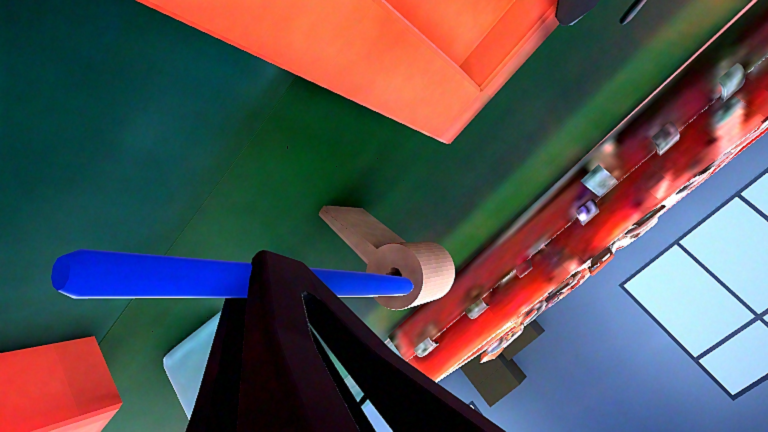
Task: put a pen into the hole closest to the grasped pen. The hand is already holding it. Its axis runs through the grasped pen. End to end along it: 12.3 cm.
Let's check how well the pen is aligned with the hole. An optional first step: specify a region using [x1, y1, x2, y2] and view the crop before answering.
[350, 240, 460, 350]
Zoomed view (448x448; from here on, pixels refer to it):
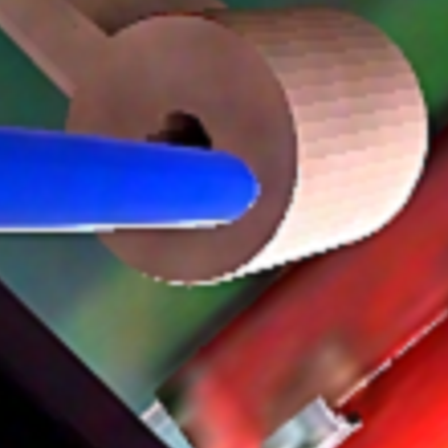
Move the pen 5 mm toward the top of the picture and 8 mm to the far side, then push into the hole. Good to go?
No. Swing the pen's back end 6.5° toward the bottom of the picture and 2.8° to the far side, pivoting on its leading end. Then make that move, and guide it straight in.
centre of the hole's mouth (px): (177,148)
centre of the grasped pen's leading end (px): (244,188)
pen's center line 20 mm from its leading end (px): (140,184)
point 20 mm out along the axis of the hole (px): (66,167)
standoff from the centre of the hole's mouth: 3 mm
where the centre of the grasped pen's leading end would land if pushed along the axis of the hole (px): (258,185)
